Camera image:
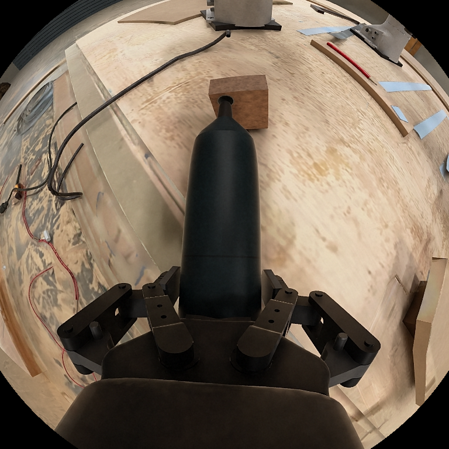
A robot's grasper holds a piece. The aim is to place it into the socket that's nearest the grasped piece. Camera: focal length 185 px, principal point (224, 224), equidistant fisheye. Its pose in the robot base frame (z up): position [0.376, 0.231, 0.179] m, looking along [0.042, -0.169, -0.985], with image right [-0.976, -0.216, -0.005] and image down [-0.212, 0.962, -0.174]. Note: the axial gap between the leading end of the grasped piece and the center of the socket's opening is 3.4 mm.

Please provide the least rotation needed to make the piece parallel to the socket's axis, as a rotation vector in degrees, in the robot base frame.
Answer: [-4, -1, 0]

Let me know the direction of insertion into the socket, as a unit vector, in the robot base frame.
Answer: [0.19, -0.98, 0.00]

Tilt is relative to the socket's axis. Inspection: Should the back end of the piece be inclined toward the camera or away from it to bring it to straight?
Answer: The back end should be inclined 4° away from the camera.
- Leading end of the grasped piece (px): (225, 104)
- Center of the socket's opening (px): (225, 101)
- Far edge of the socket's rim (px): (225, 106)
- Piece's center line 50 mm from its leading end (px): (224, 141)
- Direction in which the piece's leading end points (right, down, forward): [0.02, -0.97, 0.24]
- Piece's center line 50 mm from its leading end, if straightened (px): (224, 144)
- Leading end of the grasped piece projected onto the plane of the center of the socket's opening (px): (225, 102)
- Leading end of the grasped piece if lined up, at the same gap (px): (225, 103)
